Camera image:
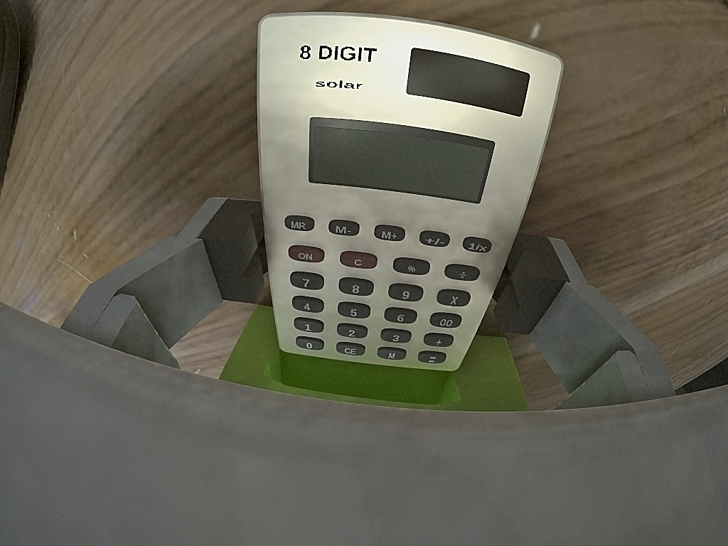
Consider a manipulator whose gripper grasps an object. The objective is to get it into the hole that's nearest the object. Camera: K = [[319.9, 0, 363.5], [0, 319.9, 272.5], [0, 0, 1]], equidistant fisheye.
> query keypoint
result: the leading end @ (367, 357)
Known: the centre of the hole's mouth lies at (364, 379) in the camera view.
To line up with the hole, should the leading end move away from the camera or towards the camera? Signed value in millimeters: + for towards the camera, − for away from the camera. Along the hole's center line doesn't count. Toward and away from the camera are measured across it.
+4.4

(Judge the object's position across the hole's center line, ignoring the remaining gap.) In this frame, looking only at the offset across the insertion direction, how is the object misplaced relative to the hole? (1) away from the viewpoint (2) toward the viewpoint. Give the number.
1

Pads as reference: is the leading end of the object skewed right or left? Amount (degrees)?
1° left

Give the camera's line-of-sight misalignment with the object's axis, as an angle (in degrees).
38

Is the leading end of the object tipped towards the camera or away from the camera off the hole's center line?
Away

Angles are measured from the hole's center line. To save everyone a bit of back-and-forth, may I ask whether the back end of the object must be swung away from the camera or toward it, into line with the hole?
Away

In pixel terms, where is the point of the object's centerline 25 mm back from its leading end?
(379, 297)

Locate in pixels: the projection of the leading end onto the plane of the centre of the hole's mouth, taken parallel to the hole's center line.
(365, 368)

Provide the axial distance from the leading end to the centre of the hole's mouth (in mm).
5.3
